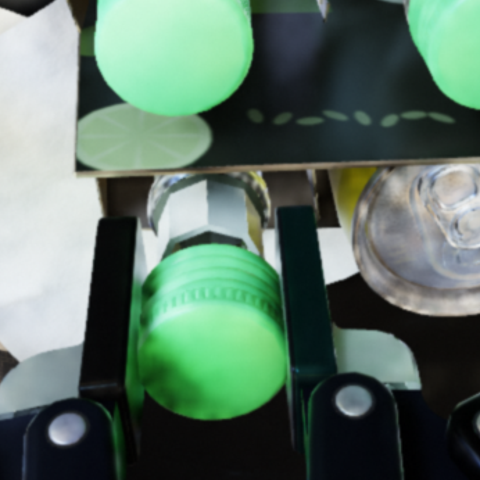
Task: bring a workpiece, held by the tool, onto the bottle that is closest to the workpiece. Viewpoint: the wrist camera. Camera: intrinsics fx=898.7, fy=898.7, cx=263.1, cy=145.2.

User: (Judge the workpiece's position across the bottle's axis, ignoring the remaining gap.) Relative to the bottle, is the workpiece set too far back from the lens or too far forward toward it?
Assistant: Too far forward toward the lens, 4 mm.
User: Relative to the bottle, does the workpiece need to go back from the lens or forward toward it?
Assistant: Back from the lens, 4 mm.
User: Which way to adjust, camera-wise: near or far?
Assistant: Far.
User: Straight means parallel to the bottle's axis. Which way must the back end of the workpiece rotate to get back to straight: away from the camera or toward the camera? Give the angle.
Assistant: Away from the camera, 5°
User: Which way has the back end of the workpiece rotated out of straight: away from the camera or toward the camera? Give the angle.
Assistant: Toward the camera, 5°
